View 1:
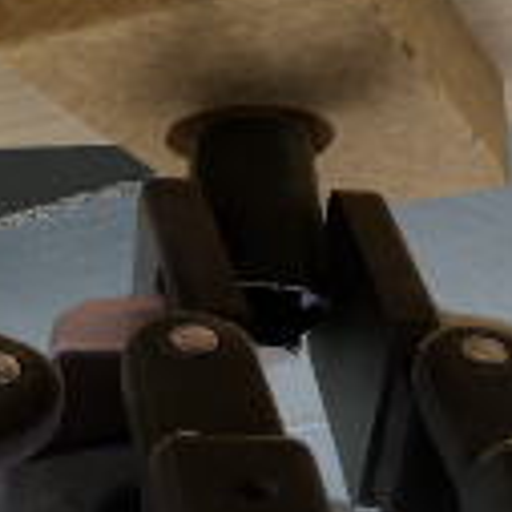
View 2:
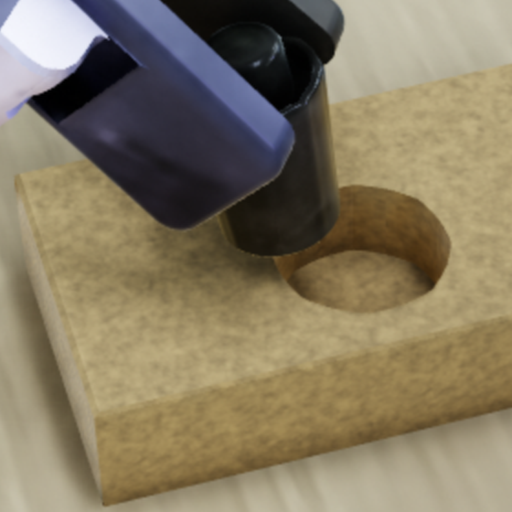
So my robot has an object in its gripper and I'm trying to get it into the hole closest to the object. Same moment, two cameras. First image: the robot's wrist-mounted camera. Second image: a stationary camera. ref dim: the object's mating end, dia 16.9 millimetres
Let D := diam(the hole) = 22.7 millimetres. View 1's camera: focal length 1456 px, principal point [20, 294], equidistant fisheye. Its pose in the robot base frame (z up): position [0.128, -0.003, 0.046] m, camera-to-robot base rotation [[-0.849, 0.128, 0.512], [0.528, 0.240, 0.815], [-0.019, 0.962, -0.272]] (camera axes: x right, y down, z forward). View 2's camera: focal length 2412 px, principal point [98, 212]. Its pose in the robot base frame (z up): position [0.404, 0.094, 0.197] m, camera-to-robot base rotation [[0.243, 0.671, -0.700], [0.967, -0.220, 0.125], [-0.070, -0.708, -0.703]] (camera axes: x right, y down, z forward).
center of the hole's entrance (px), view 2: [361, 247]
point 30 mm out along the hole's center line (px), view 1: [256, 357]
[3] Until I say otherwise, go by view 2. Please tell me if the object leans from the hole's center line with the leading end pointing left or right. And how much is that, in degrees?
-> right, 9°
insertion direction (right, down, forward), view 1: [0.02, -0.96, 0.27]
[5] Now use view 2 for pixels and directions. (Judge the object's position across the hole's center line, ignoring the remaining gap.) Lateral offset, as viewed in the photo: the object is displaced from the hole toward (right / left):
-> Left
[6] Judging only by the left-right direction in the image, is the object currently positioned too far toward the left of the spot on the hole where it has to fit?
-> Yes
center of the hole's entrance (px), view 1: [249, 138]
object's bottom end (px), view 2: [280, 215]
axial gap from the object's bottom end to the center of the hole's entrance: 5.1 mm
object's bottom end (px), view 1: [249, 145]
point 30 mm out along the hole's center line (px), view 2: [362, 73]
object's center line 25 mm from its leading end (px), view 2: [245, 67]
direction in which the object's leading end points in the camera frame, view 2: [0.22, 0.72, 0.66]
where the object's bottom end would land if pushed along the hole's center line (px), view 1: [248, 108]
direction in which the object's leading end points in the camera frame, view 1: [0.03, -0.91, 0.42]
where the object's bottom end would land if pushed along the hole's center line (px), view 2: [281, 243]
